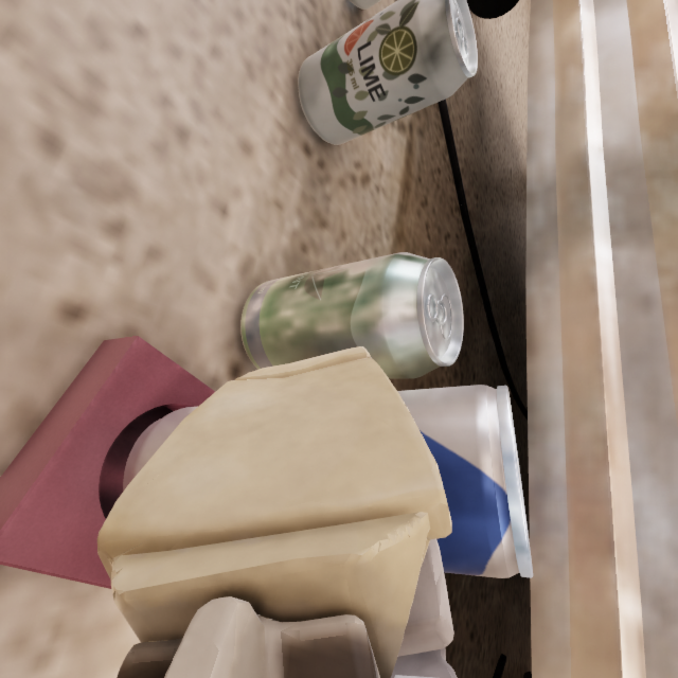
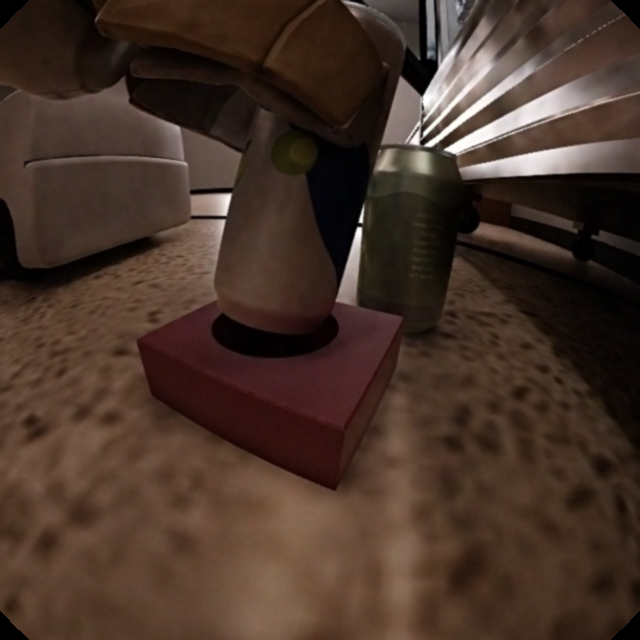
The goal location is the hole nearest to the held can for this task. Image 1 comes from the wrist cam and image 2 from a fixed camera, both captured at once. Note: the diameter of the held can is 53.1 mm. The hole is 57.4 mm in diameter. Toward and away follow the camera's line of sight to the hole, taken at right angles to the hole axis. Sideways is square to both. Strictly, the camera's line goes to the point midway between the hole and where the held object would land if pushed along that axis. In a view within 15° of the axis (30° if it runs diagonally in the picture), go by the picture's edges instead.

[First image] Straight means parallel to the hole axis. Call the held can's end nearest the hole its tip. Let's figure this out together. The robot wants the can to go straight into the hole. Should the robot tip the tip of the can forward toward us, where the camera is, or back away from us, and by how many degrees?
Back away from us, 10 degrees.
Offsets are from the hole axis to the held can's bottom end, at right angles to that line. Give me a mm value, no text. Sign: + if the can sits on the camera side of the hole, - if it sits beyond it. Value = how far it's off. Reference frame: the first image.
2.4
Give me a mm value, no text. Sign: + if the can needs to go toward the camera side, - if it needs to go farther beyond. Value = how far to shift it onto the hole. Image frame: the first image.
-2.4
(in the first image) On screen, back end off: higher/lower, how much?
Higher, 9°
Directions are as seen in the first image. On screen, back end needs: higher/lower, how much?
Lower, 9°
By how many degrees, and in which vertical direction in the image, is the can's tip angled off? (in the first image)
9° down
